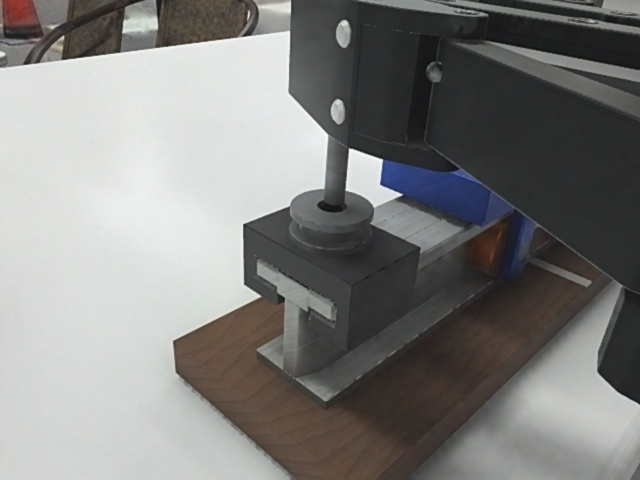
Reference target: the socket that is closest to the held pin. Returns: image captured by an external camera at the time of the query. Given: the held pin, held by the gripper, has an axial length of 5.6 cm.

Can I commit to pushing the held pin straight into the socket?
Yes. It's lined up and straight, so push it straight in.
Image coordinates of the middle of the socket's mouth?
(332, 205)
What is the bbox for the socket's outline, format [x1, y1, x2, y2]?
[319, 200, 344, 211]
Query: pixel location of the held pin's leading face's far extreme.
(334, 198)
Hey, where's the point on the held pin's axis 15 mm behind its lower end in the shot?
(337, 153)
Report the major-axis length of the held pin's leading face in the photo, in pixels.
21 px
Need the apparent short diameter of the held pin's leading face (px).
9 px
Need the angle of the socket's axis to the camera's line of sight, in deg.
64°
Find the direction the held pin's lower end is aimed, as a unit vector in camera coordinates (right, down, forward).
[-0.06, 0.87, 0.49]
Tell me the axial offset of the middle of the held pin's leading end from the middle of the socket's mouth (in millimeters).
1.0 mm
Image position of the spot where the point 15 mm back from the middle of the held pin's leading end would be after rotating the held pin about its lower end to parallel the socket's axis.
(337, 153)
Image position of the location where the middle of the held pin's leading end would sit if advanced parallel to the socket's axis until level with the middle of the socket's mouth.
(333, 206)
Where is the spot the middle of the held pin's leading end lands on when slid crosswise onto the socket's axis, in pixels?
(332, 202)
